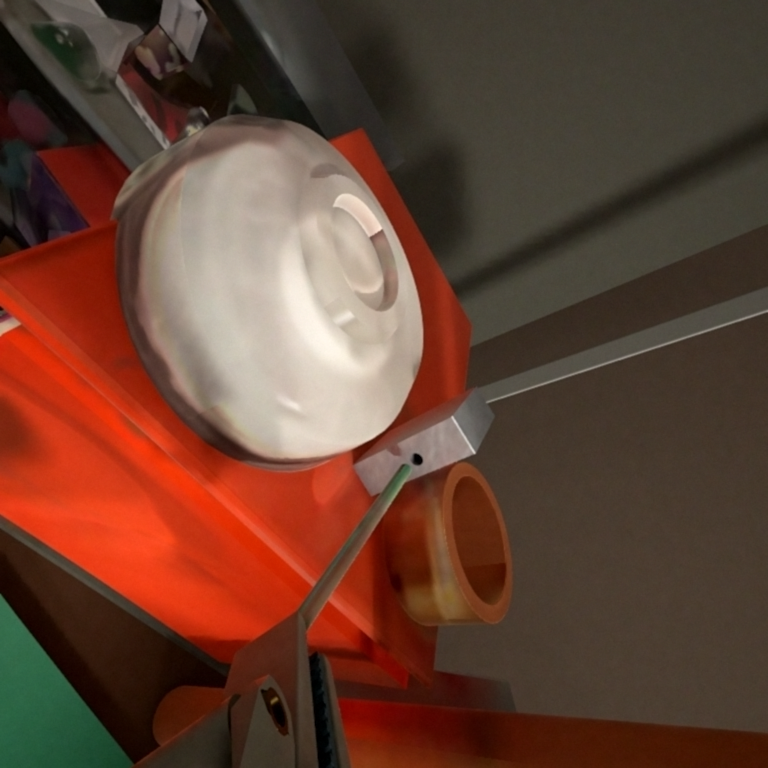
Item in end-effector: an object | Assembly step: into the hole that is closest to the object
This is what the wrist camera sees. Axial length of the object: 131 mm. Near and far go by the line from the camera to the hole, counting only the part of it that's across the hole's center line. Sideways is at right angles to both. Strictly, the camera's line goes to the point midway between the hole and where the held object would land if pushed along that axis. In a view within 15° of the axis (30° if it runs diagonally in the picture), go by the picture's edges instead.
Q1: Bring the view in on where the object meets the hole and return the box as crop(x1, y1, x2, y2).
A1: crop(380, 420, 480, 520)
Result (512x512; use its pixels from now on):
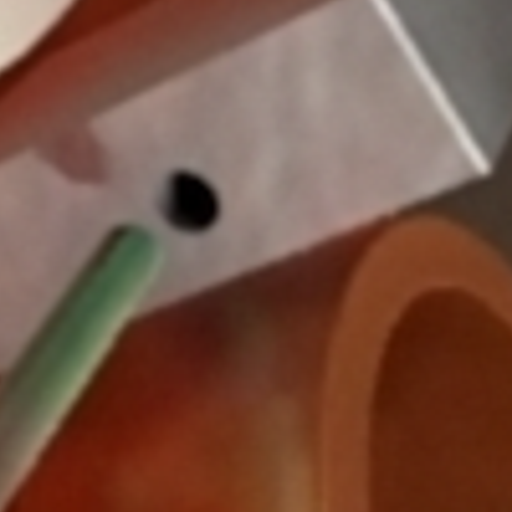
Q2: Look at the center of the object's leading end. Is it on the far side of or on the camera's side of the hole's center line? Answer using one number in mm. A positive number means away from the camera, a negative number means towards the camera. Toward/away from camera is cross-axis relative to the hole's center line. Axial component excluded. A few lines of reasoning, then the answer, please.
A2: Leading end at [132, 249], hole at [187, 201]
Gap along the axis ≈ 7.2 mm
Pushed straight in, it lands at [158, 218]
Its miss has a component of 31.5 px away from the camera
Scale that way ≈ 7.43 px/mm
Offset = 31.5 / 7.43 = 4.2 mm
=> 4.2
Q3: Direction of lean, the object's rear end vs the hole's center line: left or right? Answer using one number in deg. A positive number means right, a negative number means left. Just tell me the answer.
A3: 3
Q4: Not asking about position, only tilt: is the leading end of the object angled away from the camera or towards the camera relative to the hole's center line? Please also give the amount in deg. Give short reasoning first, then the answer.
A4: If it were straight, the object would be seen about 37° from end-on
It's seen about 38° from end-on
Its rear end leans 38 - 37 = 1° away from the camera, so its leading end points towards the camera
=> towards, 1°
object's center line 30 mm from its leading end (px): [19, 414]
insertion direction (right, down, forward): [0.44, -0.28, 0.86]
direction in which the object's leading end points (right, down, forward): [0.40, -0.33, 0.85]
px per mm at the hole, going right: 9.3
